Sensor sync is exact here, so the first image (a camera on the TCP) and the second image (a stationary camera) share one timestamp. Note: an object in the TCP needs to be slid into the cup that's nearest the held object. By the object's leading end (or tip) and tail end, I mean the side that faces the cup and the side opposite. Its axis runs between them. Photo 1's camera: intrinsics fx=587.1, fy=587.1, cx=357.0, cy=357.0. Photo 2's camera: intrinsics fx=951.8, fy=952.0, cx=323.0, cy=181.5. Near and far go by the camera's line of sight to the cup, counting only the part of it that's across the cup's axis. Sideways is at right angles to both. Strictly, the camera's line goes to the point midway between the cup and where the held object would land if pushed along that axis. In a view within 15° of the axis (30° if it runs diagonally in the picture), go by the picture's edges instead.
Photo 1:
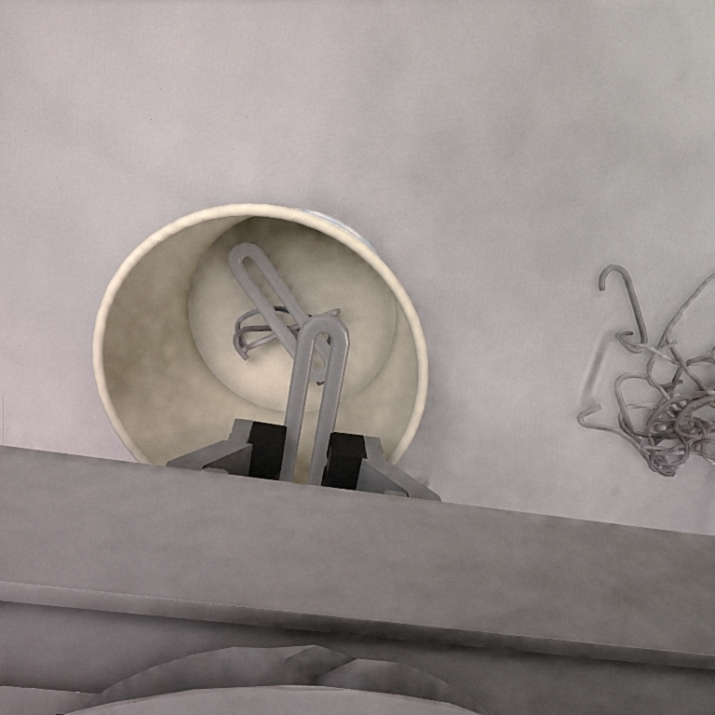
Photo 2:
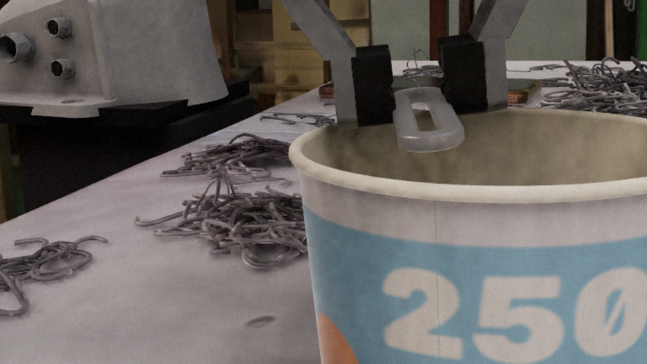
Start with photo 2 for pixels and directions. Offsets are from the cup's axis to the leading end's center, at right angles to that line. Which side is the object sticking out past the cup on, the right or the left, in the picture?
left
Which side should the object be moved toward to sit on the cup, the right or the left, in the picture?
right
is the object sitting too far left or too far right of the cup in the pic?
too far left
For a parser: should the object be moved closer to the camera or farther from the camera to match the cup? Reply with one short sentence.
It should be moved closer to the camera.
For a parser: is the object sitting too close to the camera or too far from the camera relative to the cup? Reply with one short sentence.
It is too far from the camera.
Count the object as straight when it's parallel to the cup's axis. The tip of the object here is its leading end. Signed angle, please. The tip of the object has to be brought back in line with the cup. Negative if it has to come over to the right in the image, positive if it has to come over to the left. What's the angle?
5.0°
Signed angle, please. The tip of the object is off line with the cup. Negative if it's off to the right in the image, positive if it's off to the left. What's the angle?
-5.0°
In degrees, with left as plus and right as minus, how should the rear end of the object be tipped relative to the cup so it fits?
-5.0°
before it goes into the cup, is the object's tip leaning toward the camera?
no
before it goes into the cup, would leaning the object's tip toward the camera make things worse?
no
